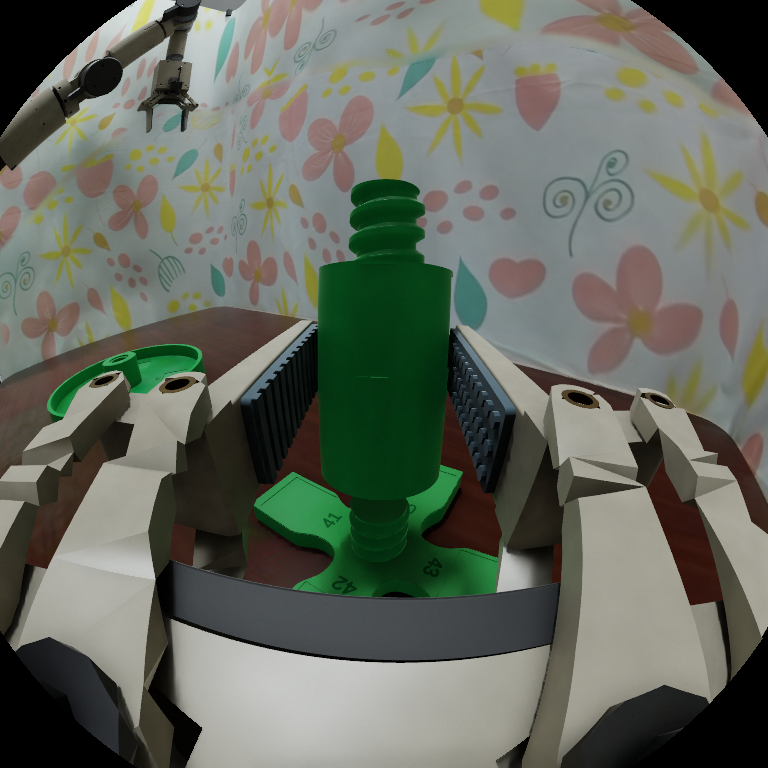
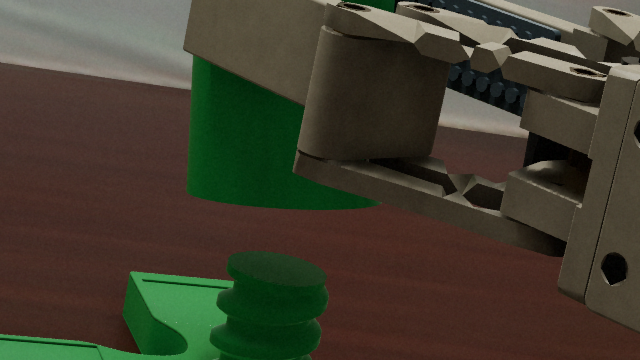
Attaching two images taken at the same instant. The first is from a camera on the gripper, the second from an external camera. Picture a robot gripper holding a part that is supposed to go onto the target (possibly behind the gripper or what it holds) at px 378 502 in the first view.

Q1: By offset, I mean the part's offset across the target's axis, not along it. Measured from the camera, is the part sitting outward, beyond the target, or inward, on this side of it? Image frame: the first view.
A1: Outward
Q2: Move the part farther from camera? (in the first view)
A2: No
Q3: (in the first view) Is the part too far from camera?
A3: Yes
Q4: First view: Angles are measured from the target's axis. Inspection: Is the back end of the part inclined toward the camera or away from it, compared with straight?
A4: The back end is inclined 12° away from the camera.
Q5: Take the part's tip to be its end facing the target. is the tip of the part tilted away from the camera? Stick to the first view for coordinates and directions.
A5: no
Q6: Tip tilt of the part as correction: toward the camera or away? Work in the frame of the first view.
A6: As correction, the tip should be tilted 12° away from the camera.
